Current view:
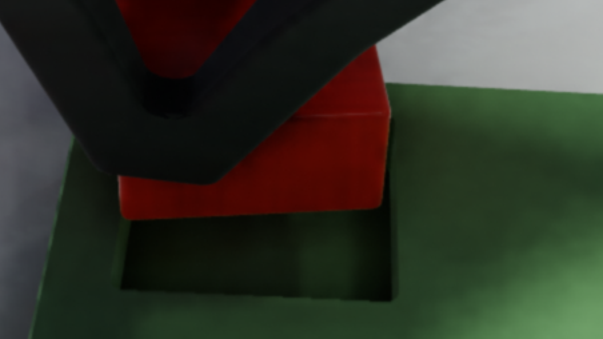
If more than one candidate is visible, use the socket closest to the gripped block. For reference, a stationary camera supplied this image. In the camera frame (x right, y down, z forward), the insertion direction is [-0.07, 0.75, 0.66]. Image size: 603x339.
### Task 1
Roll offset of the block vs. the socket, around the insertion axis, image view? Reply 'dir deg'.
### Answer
ccw 8

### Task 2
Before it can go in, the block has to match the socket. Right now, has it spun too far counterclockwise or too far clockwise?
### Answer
counterclockwise

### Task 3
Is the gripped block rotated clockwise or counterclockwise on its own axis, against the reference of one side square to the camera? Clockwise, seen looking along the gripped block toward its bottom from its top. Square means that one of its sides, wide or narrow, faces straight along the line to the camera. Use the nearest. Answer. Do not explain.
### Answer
Counterclockwise

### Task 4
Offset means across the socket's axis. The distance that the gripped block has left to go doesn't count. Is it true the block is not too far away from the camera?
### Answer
No

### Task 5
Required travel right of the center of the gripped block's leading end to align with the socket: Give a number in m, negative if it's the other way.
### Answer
0.002

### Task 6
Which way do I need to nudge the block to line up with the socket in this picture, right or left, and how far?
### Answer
Right, 2 mm
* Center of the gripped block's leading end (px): (243, 131)
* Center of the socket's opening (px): (261, 195)
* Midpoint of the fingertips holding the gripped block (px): (169, 69)
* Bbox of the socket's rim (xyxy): [108, 101, 399, 302]
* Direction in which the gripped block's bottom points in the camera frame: [-0.06, 0.75, 0.66]
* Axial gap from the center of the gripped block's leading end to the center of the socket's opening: 0.004 m
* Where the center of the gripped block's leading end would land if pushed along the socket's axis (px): (243, 154)
